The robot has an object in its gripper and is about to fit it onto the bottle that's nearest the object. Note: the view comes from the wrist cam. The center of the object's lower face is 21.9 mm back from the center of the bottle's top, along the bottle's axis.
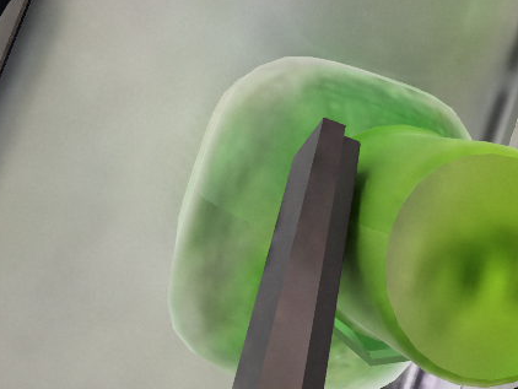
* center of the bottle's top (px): (396,292)
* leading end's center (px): (399,230)
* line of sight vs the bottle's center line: 20.9°
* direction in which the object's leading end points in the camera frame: [-0.33, 0.09, 0.94]

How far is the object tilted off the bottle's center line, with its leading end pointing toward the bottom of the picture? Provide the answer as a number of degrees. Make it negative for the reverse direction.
5.1

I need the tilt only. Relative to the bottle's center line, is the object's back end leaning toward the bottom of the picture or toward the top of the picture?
up

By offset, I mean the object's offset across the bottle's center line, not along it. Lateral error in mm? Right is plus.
-5.6 mm

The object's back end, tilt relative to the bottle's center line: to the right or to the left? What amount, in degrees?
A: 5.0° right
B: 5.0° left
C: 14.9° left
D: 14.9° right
A

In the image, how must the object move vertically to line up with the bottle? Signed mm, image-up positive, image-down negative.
-16.6 mm

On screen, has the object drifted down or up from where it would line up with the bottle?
Up
